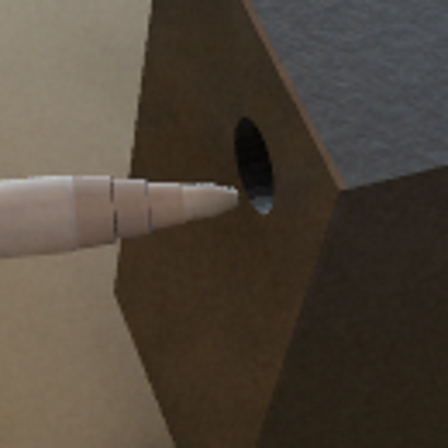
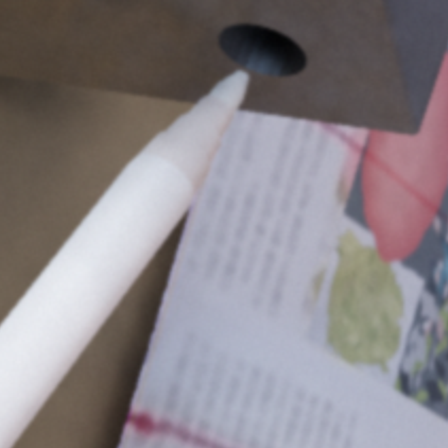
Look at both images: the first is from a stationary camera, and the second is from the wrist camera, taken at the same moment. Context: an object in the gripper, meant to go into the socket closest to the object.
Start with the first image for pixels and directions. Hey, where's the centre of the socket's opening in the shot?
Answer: (253, 165)
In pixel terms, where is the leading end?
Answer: (241, 197)
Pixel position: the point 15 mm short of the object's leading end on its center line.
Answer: (95, 211)
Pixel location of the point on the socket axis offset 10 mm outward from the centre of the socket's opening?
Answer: (162, 187)
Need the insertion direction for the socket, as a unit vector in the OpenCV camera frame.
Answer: [0.94, -0.23, 0.24]
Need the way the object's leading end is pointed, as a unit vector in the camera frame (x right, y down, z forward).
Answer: [1.00, -0.09, 0.00]
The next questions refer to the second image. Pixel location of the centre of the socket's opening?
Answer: (261, 51)
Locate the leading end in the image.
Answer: (244, 74)
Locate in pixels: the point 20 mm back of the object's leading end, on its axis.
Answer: (148, 198)
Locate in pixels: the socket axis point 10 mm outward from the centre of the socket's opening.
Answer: (231, 128)
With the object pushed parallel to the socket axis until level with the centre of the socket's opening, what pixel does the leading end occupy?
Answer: (249, 59)
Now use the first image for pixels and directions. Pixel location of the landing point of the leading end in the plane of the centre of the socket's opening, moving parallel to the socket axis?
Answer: (258, 193)
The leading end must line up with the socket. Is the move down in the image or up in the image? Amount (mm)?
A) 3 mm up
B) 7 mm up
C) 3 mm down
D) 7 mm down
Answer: A
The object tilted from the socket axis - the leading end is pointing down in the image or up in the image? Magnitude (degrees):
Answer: 8 deg down
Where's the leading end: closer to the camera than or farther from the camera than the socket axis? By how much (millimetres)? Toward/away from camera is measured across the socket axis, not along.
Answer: 1 mm farther
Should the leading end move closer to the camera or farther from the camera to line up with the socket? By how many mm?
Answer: 1 mm closer
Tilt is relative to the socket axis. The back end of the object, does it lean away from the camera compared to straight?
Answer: Yes
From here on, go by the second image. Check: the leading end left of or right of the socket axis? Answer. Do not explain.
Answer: Left
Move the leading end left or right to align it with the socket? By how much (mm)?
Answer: 1 mm right
